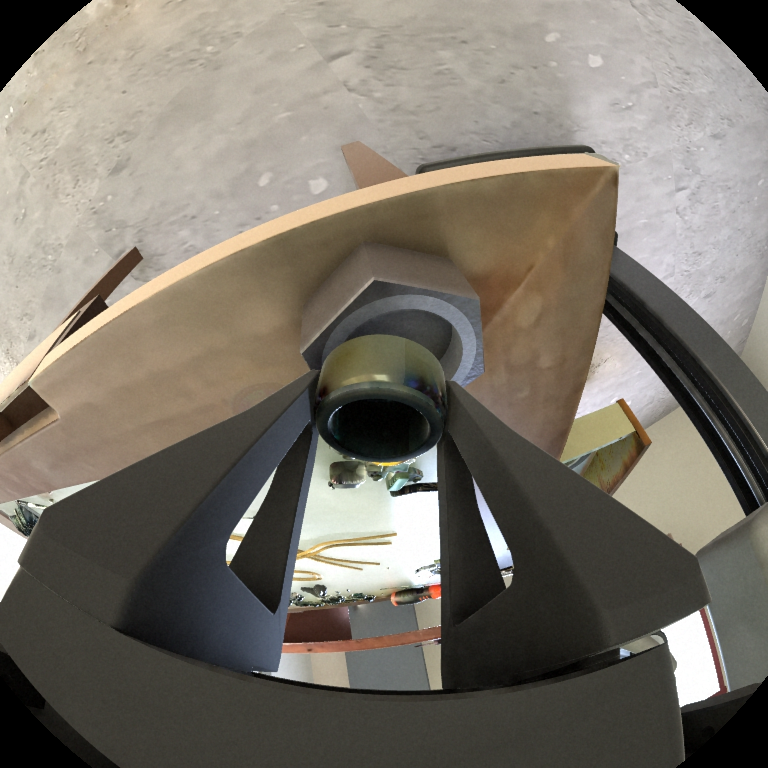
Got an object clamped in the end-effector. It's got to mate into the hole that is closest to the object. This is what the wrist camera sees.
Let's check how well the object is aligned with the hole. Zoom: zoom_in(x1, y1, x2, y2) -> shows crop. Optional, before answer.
zoom_in(200, 180, 530, 510)
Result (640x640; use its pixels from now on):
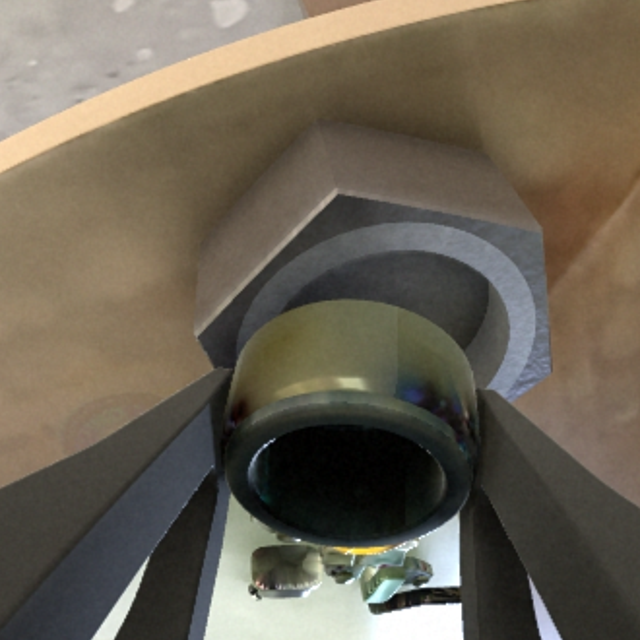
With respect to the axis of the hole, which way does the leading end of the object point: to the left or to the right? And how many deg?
right, 11°
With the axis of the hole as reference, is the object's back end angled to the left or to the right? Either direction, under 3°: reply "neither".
left
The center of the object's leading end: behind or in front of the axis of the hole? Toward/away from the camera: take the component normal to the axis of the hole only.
behind
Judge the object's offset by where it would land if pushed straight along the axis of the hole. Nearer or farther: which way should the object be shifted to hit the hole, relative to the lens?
Nearer
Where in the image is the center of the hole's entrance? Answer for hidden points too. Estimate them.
(390,356)
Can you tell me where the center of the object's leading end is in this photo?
(354,389)
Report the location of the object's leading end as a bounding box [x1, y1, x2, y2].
[235, 295, 473, 461]
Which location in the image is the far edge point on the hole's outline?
(406,434)
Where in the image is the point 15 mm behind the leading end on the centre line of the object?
(348,471)
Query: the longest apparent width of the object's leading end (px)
238 px
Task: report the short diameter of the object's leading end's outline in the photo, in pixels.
167 px
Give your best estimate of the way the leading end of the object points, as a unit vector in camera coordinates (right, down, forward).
[0.05, -0.73, 0.68]
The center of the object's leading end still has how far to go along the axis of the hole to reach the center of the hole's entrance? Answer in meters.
0.004 m
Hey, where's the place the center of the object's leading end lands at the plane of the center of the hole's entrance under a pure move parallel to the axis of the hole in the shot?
(350,369)
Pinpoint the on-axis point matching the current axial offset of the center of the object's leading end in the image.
(395,375)
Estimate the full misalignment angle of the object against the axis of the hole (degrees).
11°
